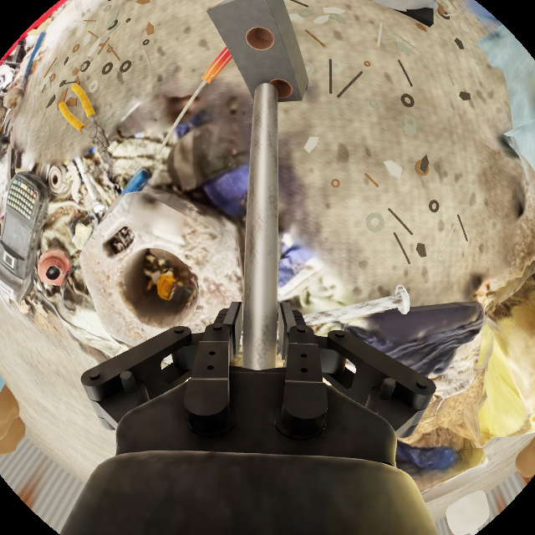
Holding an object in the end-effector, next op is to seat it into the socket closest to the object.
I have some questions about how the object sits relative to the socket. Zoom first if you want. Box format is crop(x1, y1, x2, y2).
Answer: crop(210, 60, 320, 170)
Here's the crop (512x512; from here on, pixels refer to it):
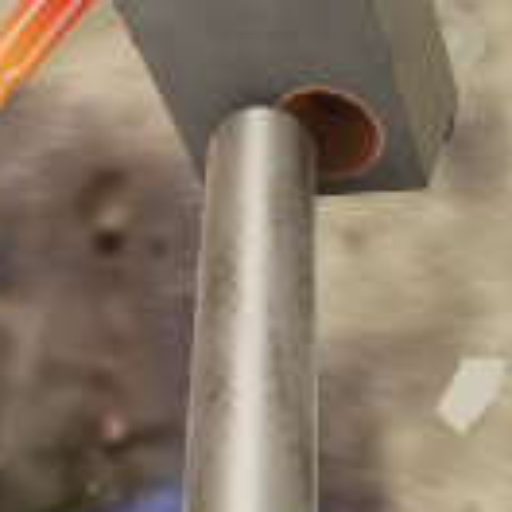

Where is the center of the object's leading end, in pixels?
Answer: [262, 143]

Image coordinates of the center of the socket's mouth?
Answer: [325, 133]

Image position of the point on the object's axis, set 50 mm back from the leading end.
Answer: [256, 298]

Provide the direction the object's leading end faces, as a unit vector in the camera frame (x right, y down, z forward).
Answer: [0.02, -0.99, 0.17]

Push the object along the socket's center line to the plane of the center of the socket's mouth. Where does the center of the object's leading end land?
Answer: [269, 129]

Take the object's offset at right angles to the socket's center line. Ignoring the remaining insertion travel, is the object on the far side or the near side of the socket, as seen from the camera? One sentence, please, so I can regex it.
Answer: It is on the far side.

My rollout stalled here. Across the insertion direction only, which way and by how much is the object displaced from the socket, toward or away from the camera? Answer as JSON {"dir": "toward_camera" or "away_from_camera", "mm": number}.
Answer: {"dir": "away_from_camera", "mm": 5}

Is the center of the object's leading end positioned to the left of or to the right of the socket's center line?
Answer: Left

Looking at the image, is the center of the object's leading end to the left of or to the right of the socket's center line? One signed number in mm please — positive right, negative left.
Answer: -11

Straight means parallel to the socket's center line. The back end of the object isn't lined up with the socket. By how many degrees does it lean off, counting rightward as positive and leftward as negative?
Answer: +14°

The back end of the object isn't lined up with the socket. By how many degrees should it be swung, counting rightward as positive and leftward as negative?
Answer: -14°
